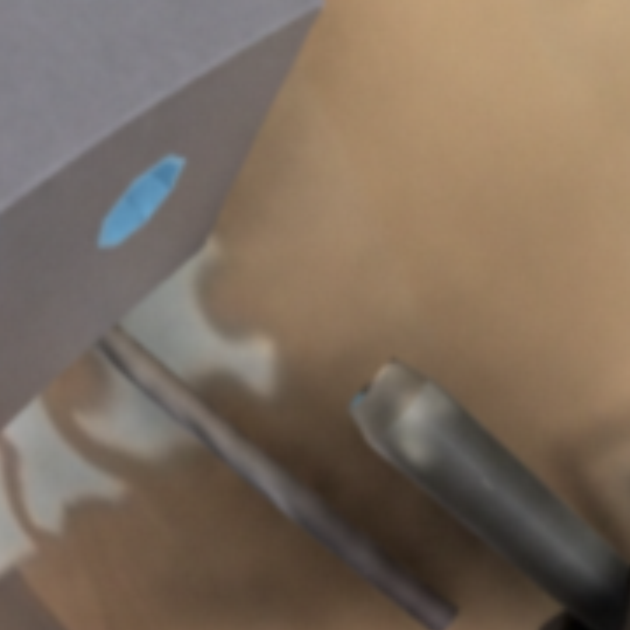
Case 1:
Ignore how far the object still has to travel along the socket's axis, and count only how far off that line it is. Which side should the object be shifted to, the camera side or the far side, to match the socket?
The camera side, 10 mm.
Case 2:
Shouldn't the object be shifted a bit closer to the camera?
Yes
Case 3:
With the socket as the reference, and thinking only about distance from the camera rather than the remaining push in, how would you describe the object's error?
Further from the camera than the target
